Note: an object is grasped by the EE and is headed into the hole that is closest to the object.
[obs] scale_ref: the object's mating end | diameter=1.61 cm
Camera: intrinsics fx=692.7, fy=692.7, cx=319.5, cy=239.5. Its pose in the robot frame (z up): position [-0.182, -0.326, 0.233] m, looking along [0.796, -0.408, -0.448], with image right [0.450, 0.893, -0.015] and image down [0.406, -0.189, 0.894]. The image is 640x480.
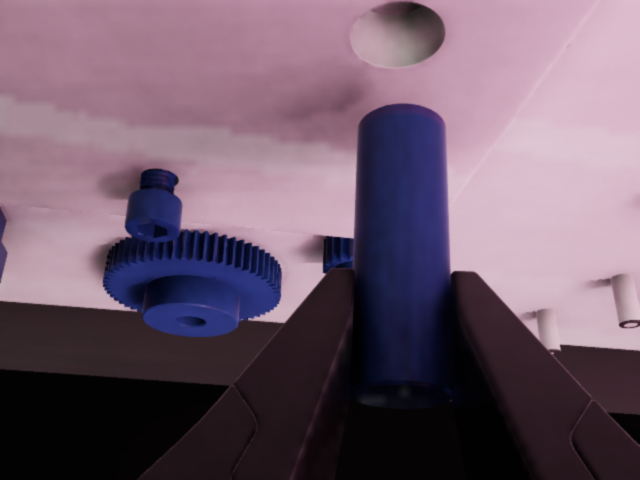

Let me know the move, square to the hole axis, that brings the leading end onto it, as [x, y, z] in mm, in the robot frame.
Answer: [-8.1, 2.8, 0.0]
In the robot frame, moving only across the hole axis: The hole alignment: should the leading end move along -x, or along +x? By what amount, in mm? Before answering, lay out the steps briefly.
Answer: Move right ≈ 0.0 mm, along [0.33, 0.94, 0.00]
Move to the far side ≈ -8.5 mm, along [0.94, -0.33, 0.00]
x: 0.0 × 0.33 + -8.5 × 0.94 = -8.0 mm
Final answer: -x, 8.0 mm
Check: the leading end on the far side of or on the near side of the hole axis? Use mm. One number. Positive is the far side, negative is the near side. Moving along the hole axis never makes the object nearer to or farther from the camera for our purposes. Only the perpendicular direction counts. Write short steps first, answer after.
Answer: Leading end at (401, 128), hole at (397, 37)
Gap along the axis ≈ 14.0 mm
Pushed straight in, it lands at (398, 68)
Its miss has a component of 31.4 px to the far side
Scale that way ≈ 3.67 px/mm
Offset = 31.4 / 3.67 = 8.6 mm
Final answer: 8.6
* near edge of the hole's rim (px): (395, 2)
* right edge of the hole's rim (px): (444, 33)
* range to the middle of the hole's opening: 13.2 cm
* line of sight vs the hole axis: 47°
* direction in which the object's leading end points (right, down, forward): [0.05, -0.90, 0.44]
